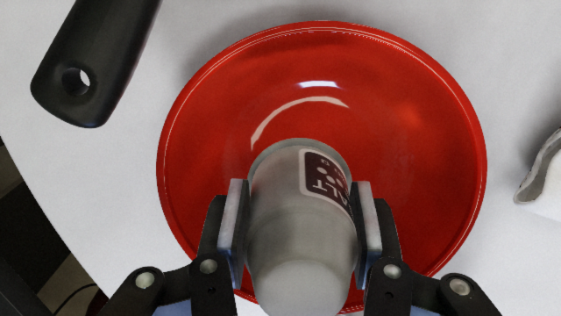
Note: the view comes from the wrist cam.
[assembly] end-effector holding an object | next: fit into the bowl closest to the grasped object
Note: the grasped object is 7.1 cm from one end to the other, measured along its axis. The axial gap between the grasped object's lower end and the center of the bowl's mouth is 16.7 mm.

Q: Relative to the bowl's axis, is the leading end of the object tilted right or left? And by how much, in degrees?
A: left, 1°

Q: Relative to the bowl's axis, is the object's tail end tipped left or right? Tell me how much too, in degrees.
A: right, 1°

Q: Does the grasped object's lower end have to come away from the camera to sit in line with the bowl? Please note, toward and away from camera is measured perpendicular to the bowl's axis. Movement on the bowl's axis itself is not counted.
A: yes
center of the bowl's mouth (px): (318, 191)
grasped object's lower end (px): (299, 185)
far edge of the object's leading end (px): (301, 229)
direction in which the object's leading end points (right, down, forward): [0.03, -0.40, 0.92]
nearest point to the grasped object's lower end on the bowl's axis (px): (319, 208)
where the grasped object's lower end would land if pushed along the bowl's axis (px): (299, 169)
